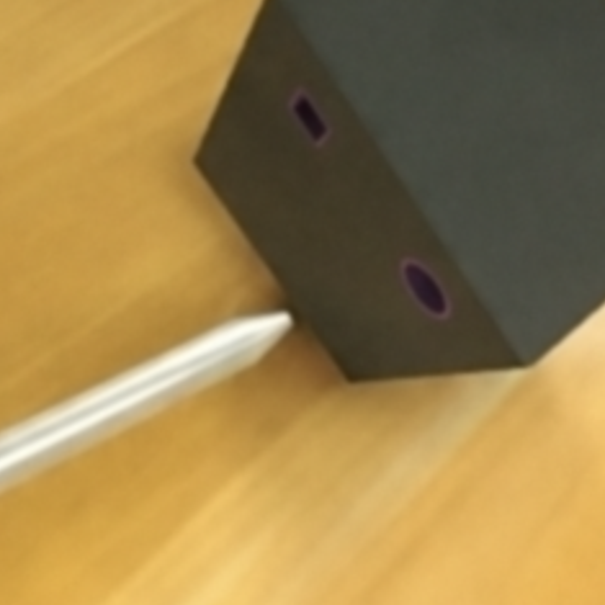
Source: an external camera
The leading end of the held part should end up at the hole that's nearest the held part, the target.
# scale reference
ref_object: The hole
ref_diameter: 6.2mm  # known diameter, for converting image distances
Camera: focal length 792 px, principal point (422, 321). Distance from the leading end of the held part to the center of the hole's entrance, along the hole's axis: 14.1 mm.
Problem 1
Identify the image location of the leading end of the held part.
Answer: (288, 318)
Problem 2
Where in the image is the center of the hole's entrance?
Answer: (424, 289)
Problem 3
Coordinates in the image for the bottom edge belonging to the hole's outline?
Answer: (442, 313)
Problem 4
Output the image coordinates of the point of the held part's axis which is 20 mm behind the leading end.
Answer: (77, 423)
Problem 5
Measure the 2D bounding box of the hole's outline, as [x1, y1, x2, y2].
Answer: [404, 263, 445, 314]
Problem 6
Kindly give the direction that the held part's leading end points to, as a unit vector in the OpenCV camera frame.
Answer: [0.80, -0.43, 0.41]
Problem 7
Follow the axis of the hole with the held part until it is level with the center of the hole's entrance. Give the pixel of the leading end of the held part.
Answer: (400, 238)
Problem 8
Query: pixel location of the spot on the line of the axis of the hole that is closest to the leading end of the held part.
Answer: (318, 369)
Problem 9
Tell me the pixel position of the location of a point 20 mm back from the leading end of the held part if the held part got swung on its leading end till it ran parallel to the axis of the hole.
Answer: (98, 454)
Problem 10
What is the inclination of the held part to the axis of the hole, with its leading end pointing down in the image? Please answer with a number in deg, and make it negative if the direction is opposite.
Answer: +8.7
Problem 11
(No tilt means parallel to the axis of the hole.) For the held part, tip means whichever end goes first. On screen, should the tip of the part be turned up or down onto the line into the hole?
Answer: up
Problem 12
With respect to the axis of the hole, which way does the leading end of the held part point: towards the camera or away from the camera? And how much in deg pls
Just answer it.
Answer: Away, 2.1°
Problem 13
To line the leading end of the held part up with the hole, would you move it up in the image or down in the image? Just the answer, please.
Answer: Down
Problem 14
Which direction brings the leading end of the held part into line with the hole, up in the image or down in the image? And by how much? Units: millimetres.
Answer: Down, 6 mm
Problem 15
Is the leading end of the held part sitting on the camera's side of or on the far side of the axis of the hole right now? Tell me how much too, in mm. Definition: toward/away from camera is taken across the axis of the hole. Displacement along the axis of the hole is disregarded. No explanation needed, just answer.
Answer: Camera's side, 3 mm
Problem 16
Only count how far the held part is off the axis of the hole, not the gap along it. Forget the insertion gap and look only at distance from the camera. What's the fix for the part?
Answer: Move it away from the camera.
